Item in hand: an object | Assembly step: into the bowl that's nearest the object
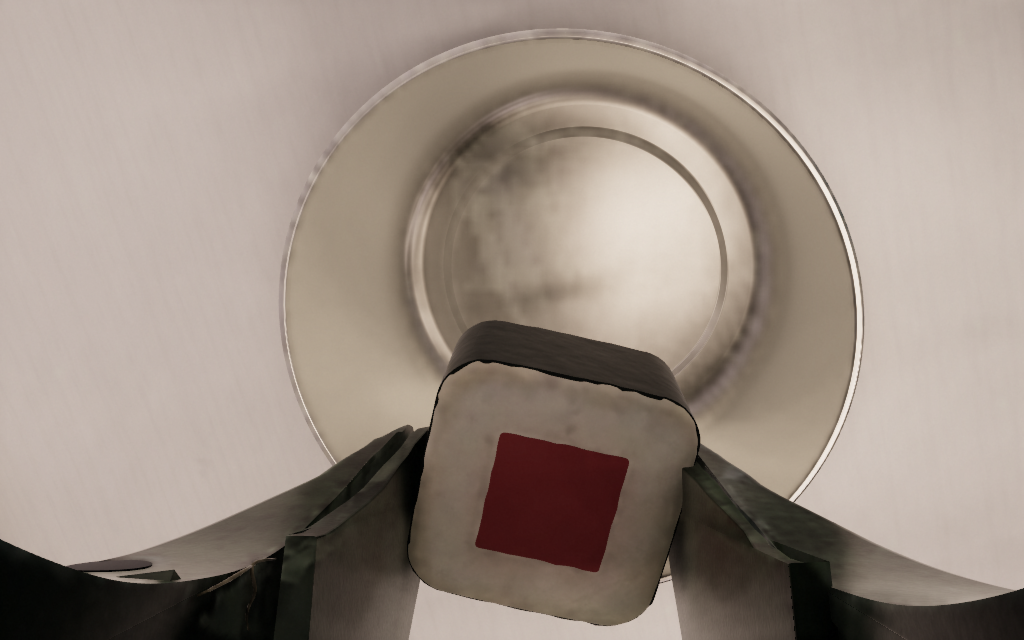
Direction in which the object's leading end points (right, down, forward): [0.05, -0.26, 0.96]
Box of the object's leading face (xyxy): [420, 308, 686, 555]
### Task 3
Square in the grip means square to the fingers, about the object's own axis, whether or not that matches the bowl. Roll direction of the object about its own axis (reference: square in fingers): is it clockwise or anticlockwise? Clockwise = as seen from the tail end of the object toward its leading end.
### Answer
Clockwise
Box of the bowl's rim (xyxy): [287, 39, 852, 587]
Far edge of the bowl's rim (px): [466, 566]
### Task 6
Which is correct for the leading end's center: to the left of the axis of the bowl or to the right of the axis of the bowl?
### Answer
Right
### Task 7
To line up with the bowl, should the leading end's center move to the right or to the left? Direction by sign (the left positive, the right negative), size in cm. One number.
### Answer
0.6
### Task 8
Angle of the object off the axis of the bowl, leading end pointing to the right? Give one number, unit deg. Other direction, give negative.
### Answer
-7
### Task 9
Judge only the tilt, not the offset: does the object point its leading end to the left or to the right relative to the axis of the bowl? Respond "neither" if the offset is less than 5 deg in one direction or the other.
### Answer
Left
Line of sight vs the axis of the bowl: 19 deg
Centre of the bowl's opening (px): [551, 340]
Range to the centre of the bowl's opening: 15.1 cm
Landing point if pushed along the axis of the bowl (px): [554, 419]
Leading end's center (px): [548, 437]
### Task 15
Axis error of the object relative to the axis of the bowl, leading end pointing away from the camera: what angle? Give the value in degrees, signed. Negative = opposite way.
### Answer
4
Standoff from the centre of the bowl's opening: 0.8 cm
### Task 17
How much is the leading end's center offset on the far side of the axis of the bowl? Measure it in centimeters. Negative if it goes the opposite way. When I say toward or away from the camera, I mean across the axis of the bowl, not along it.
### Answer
1.5
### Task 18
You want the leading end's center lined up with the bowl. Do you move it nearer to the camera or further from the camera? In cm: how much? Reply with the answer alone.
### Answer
1.5 cm nearer
